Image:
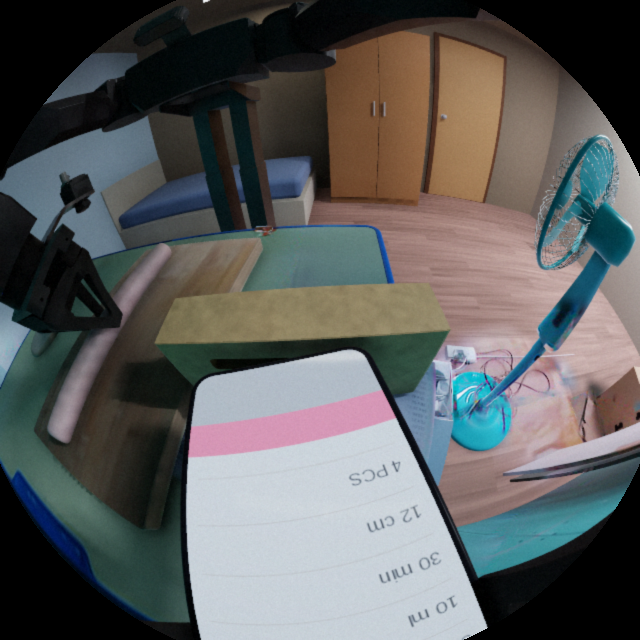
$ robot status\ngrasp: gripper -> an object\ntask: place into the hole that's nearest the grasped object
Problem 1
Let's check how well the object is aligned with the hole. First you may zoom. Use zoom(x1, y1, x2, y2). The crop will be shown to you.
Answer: zoom(90, 250, 480, 640)
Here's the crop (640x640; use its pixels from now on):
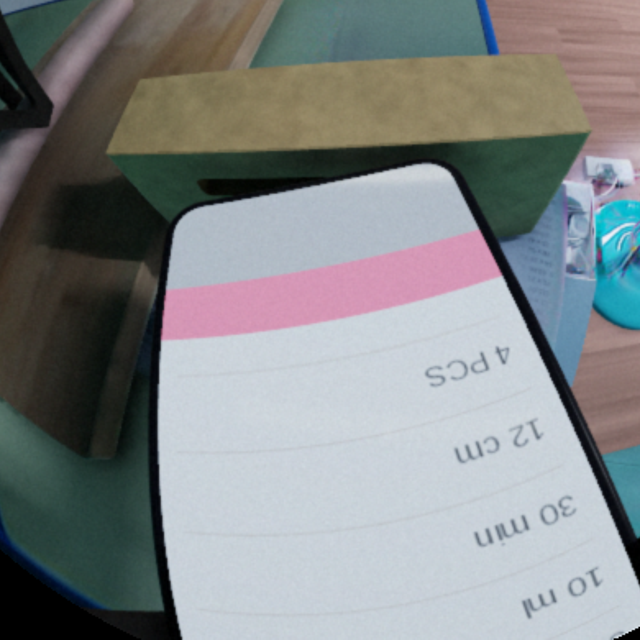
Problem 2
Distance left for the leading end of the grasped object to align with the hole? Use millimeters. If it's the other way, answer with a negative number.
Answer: -1.5
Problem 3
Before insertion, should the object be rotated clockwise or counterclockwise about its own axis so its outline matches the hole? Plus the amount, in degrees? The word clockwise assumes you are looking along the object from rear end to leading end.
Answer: clockwise, 0.4°
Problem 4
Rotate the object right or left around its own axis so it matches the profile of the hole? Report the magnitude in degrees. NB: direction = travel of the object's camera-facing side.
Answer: right, 0.4°
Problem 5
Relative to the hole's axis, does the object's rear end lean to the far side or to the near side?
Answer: near side
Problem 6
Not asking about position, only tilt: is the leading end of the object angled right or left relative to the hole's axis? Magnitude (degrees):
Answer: left, 8.6°
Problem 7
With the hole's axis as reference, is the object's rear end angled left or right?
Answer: right
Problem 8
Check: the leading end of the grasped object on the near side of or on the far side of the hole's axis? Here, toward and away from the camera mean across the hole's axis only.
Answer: near side
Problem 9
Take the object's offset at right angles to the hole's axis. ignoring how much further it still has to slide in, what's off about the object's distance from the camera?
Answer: it's too close
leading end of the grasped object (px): (310, 189)
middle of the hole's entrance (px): (316, 186)
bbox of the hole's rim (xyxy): [197, 171, 446, 195]
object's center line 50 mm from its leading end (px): (341, 380)
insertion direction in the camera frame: [-0.03, -0.75, 0.66]
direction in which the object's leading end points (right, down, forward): [-0.21, -0.58, 0.79]
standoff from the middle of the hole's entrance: 9.5 mm
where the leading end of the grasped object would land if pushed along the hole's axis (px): (312, 159)
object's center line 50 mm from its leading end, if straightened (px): (300, 391)
